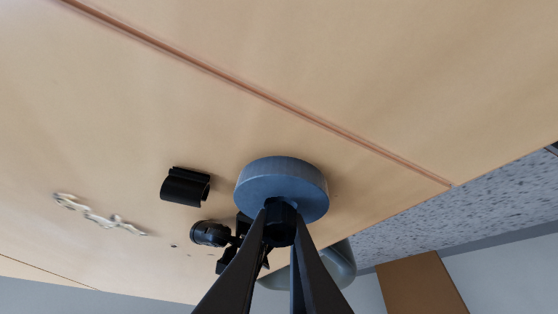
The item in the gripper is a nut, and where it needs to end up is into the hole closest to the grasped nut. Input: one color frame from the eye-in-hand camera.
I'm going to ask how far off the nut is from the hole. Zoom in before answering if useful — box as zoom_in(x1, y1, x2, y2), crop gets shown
zoom_in(240, 160, 340, 260)
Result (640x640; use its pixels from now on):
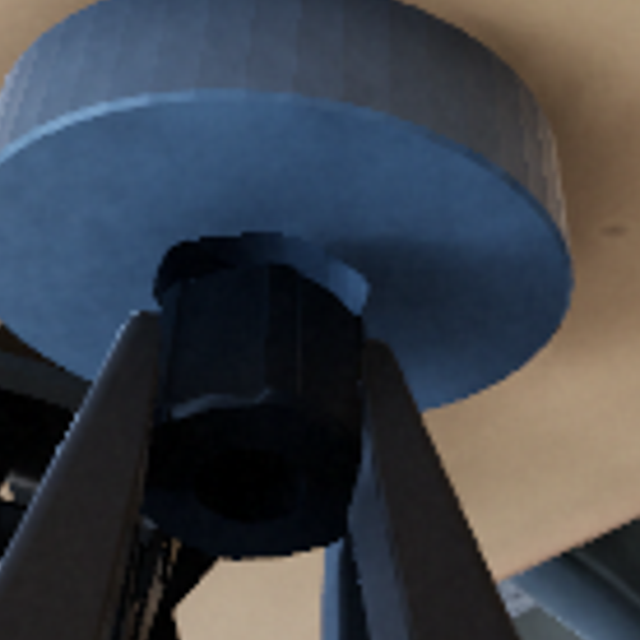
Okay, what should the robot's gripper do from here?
Swing the nut's rear end 2.0° to the left and 15.5° away from the viewer, pivoting on its leading end. Shift the nut 4.6 mm away from the viewer. Then push it straight in.
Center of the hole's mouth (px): (258, 293)
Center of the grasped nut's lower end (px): (256, 339)
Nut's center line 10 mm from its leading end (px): (252, 427)
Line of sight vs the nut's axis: 47.0°
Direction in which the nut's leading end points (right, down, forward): [0.04, -0.48, 0.88]
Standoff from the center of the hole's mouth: 7.5 mm
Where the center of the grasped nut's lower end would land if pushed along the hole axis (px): (262, 269)
